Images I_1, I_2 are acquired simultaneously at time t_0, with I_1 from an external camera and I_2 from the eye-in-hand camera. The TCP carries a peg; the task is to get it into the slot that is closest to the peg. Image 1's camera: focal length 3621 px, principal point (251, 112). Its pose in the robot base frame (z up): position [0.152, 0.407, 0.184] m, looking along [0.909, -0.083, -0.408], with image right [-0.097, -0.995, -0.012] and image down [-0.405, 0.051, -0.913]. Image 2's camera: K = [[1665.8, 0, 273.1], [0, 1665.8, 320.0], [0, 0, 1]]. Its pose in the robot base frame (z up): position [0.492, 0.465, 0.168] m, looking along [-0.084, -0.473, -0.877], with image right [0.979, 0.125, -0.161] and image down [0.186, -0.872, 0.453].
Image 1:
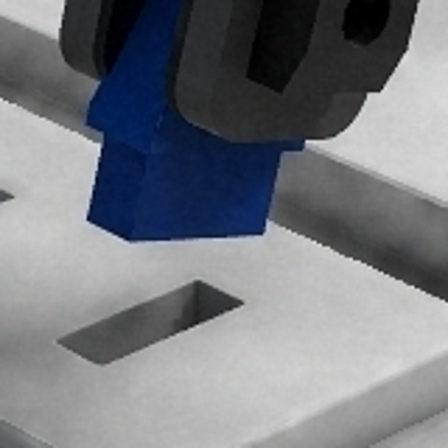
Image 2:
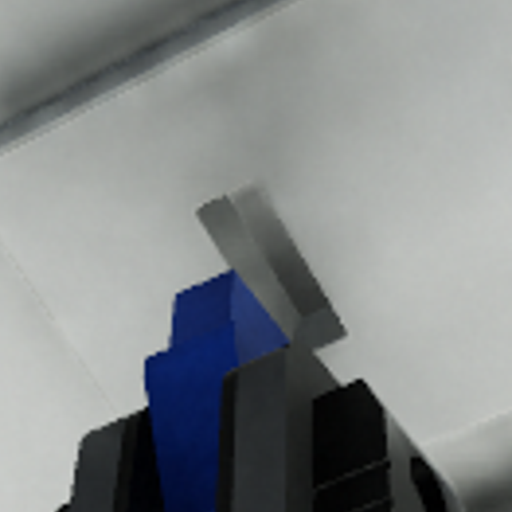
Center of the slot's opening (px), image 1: (150, 321)
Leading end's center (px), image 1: (176, 227)
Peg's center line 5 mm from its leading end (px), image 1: (186, 180)
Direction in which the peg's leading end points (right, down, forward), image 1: [-0.21, 0.95, 0.23]
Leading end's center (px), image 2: (253, 343)
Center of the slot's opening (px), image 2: (271, 273)
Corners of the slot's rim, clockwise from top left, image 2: (192, 209), (256, 179), (349, 335), (287, 362)
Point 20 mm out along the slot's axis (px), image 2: (236, 366)
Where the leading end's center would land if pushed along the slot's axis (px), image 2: (270, 298)
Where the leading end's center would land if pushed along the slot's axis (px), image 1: (178, 318)
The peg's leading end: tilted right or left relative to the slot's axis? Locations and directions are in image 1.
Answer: Left
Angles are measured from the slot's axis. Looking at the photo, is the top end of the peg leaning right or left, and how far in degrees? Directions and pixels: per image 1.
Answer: Right, 13°
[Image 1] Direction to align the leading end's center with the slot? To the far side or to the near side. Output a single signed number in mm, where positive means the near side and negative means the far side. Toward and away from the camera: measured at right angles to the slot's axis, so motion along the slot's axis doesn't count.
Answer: 0
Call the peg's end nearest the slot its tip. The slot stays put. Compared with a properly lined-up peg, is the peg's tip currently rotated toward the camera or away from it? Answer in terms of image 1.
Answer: The tip is rotated 10° toward the camera.
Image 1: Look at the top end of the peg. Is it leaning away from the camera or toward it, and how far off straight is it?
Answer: Away from the camera, 10 degrees
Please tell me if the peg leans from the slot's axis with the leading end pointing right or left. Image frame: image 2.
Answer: Left
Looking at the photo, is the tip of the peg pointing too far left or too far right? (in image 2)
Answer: It's pointing too far left.
